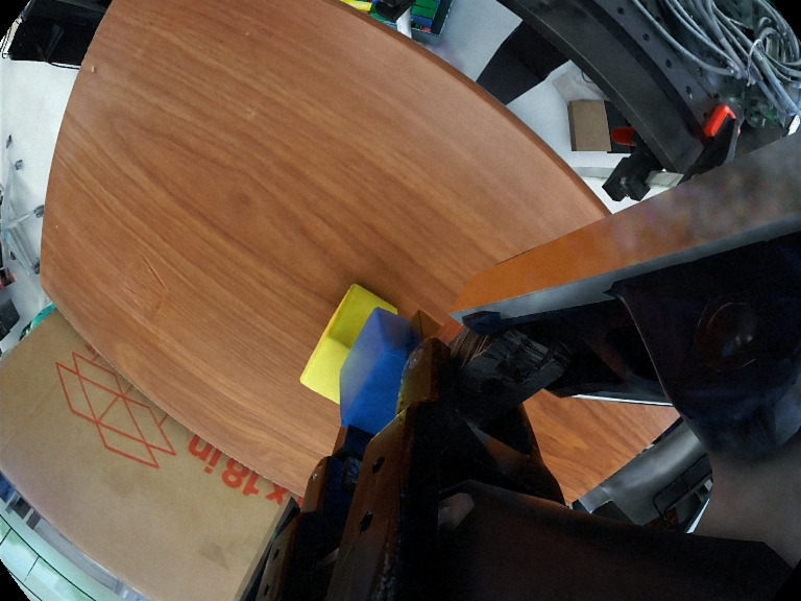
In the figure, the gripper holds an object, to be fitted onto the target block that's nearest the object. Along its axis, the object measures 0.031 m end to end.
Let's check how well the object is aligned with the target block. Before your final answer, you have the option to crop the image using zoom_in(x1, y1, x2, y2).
zoom_in(210, 130, 570, 490)
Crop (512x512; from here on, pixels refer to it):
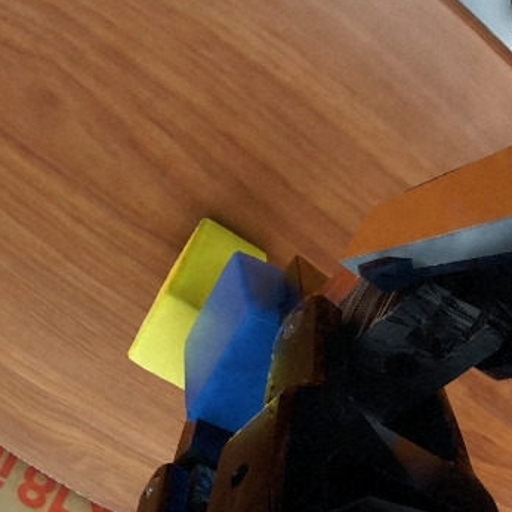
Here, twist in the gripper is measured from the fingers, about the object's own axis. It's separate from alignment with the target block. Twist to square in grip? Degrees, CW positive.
+8°
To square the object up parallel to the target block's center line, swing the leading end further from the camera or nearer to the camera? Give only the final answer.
Nearer
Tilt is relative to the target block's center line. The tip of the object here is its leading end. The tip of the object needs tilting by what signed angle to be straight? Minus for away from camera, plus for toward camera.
+5°
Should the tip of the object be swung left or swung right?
It should be swung right.
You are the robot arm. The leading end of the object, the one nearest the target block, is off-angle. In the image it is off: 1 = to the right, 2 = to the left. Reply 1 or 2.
2
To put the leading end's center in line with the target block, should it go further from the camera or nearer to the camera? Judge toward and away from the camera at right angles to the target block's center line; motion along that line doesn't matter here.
Further
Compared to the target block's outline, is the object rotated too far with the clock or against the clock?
against
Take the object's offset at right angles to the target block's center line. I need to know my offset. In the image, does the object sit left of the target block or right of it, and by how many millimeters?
Right of it, 17 mm
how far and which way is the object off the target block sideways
17 mm right
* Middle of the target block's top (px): [187, 352]
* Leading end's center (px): [259, 318]
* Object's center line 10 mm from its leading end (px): [265, 339]
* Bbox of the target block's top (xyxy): [124, 291, 256, 404]
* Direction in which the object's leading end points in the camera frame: [-0.17, -0.36, 0.92]
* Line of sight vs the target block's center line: 39 degrees
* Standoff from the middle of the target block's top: 4 mm
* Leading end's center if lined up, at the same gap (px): [184, 361]
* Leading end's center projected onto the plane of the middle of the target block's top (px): [260, 309]
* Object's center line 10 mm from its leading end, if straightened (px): [256, 340]
